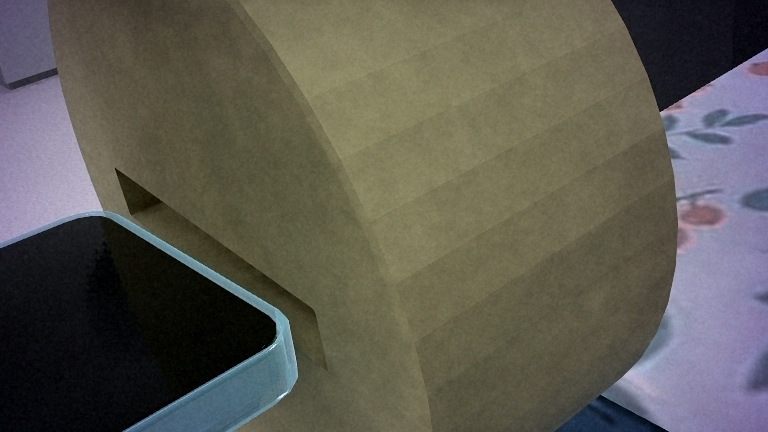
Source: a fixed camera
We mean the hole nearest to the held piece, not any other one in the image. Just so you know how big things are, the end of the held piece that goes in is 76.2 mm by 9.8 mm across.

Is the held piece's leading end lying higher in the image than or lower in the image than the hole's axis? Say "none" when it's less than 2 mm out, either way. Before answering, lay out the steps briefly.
Leading end at (193, 276), hole at (203, 253)
Gap along the axis ≈ 3.0 mm
Pushed straight in, it lands at (207, 269)
Its miss has a component of 16.5 px toward the bottom of the picture
Scale that way ≈ 5.24 px/mm
Offset = 16.5 / 5.24 = 3.1 mm
Answer: Lower
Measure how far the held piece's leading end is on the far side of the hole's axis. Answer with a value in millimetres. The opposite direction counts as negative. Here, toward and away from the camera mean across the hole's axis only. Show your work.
Leading end at (193, 276), hole at (203, 253)
Gap along the axis ≈ 3.0 mm
Pushed straight in, it lands at (207, 269)
Its miss has a component of 4.3 px to the far side
Scale that way ≈ 1.56 px/mm
Offset = 4.3 / 1.56 = 2.8 mm
Answer: 2.8
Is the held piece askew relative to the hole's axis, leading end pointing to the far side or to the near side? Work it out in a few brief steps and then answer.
Leading end at (193, 276)
30 mm back along its center line: (41, 350)
If it were straight, that would be at (40, 353)
The difference has a component of 1.6 px to the near side
At about 0.57 px/mm, that's 1.6 / 0.57 = 2.8 mm
Its rear end leans asin(2.8 / 30) = 5° that way, so its leading end points to the far side
Answer: Far side
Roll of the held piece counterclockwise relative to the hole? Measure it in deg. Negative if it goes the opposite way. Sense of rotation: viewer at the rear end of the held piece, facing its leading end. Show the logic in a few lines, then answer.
Across its leading end, its midline runs from (188, 254) to (199, 298)
Matched to the hole, that would run from (188, 254) to (199, 297)
So it's rolled about 1° counterclockwise
Answer: 1
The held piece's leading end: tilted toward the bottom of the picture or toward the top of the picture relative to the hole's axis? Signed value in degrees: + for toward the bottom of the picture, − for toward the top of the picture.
1
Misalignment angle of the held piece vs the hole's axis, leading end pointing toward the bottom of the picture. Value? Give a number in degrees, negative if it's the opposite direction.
1
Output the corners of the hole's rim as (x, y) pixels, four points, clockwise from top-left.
(114, 166), (314, 310), (328, 372), (130, 215)
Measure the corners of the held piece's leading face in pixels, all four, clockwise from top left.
(109, 207), (295, 317), (305, 367), (120, 246)
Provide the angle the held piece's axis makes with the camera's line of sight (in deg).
69 deg
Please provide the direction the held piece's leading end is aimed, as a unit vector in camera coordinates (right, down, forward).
[0.73, -0.38, 0.57]
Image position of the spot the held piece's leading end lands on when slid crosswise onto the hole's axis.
(190, 259)
